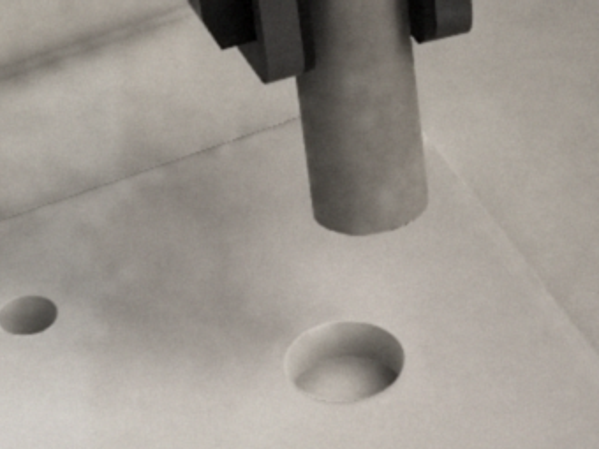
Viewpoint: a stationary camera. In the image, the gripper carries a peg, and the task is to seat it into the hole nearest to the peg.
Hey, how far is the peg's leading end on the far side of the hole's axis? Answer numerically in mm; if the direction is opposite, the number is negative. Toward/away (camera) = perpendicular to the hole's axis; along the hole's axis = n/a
-2.7
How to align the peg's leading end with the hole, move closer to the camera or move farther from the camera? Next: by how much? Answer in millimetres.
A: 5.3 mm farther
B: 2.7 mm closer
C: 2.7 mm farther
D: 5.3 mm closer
C
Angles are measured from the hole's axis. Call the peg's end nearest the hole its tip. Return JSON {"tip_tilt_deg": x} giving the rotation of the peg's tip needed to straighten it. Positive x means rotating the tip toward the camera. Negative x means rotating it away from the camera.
{"tip_tilt_deg": -13}
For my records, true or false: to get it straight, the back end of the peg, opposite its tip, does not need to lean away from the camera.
True
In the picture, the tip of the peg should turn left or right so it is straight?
left
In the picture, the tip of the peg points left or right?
right
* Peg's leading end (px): (371, 209)
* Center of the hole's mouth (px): (344, 360)
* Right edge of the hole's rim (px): (403, 355)
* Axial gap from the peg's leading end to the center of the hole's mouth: 30.6 mm
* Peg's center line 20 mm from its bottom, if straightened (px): (364, 96)
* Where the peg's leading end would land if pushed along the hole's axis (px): (380, 369)
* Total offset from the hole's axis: 5.9 mm
